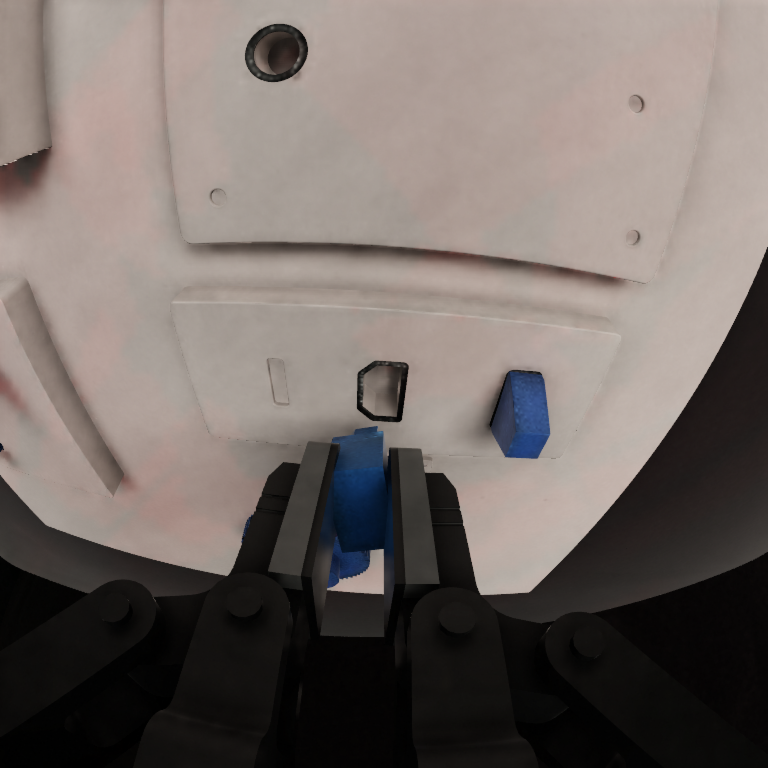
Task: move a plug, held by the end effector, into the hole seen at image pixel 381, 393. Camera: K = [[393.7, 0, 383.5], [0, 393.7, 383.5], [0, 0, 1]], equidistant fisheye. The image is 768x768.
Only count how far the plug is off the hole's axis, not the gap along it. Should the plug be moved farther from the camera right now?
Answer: No
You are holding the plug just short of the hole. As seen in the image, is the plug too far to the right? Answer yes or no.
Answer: No
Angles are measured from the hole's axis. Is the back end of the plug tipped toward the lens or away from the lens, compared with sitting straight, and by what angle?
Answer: Toward the lens, 25°
